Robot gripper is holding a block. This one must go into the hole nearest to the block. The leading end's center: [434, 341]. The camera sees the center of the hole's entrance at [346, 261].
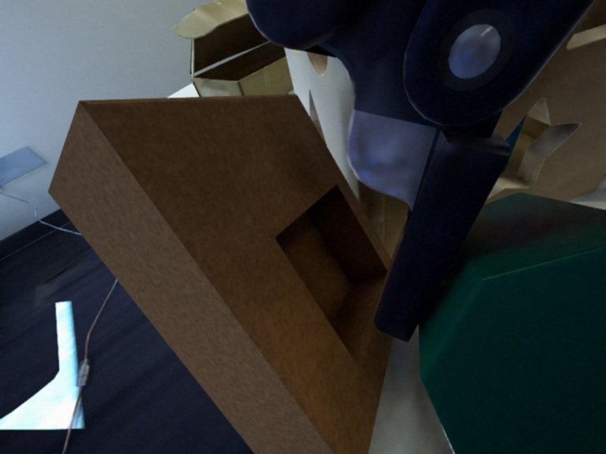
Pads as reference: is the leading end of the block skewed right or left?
left
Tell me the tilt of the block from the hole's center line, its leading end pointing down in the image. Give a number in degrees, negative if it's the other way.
3
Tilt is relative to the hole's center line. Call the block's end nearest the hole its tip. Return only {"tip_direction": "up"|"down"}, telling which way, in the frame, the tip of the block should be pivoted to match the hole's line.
{"tip_direction": "up"}
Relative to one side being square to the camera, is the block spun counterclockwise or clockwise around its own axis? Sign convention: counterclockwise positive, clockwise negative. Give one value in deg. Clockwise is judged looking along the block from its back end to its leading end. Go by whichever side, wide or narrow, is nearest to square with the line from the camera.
32
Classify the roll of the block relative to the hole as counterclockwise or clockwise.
clockwise
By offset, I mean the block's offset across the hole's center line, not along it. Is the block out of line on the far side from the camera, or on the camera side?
On the camera side, 8.9 mm.
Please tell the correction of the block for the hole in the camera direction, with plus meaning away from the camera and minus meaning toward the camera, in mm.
+8.9 mm
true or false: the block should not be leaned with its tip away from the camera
false
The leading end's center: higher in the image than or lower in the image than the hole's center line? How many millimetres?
lower, 22.3 mm
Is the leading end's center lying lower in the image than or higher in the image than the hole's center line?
lower
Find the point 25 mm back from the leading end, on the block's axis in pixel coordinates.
[598, 314]
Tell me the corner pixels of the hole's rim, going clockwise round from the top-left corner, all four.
[274, 237], [336, 184], [389, 274], [360, 370]
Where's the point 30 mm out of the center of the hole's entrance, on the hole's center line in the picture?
[454, 226]
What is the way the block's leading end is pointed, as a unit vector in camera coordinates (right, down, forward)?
[-0.82, 0.37, 0.44]
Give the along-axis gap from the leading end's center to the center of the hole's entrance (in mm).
20.1 mm
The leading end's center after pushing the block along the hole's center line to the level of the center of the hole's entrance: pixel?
[350, 348]
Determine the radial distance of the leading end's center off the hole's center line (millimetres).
24.0 mm
